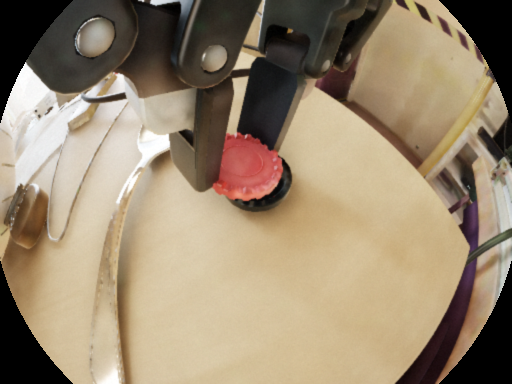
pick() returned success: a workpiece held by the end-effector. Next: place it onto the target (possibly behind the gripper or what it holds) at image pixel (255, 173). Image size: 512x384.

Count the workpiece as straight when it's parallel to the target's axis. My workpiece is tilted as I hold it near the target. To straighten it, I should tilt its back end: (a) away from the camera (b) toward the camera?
b
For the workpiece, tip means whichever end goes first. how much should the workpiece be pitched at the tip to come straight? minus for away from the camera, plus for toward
-3.7°
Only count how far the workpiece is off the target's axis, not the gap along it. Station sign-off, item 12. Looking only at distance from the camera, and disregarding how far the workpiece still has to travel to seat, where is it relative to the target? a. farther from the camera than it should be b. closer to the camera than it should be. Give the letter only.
b
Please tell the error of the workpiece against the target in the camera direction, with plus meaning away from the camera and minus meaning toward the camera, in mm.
-2 mm
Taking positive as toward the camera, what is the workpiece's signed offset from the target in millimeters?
+2 mm
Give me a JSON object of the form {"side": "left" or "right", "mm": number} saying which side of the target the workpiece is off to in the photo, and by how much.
{"side": "left", "mm": 6}
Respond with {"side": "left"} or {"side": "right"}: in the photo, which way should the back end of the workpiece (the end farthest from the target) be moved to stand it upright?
{"side": "left"}
